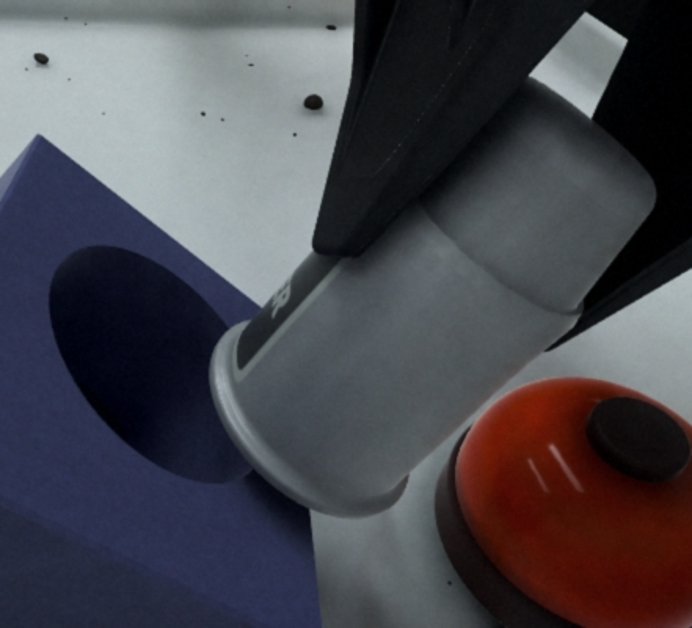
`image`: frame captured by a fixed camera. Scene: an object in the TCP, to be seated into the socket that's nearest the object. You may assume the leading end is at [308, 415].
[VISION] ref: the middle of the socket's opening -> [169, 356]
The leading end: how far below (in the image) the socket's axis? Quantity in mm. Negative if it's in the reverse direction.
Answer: 24.6
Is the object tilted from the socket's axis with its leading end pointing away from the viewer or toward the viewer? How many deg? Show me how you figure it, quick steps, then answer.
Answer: If it were straight, the object would be seen about 64° from end-on
It's seen about 54° from end-on
Its back end leans 64 - 54 = 10° toward the viewer, so its leading end points away from the viewer
Answer: Away, 10°
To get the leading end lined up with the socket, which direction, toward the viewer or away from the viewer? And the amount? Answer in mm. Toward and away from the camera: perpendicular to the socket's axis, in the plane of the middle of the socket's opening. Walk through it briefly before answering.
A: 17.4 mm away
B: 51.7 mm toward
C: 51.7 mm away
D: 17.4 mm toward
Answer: Leading end at [308, 415], socket at [169, 356]
Gap along the axis ≈ 6.7 mm
Pushed straight in, it lands at [284, 432]
Its miss has a component of 46.7 px away from the viewer
Scale that way ≈ 2.69 px/mm
Offset = 46.7 / 2.69 = 17.4 mm
Answer: D
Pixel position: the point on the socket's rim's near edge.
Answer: [86, 399]
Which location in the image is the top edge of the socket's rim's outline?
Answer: [88, 246]
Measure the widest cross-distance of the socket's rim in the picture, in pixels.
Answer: 282 px
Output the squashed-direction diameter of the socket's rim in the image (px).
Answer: 155 px
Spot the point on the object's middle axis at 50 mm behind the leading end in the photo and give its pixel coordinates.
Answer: [486, 232]
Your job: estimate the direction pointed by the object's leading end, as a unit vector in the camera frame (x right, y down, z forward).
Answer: [-0.53, 0.66, 0.53]
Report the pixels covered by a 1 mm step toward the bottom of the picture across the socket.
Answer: 5.5
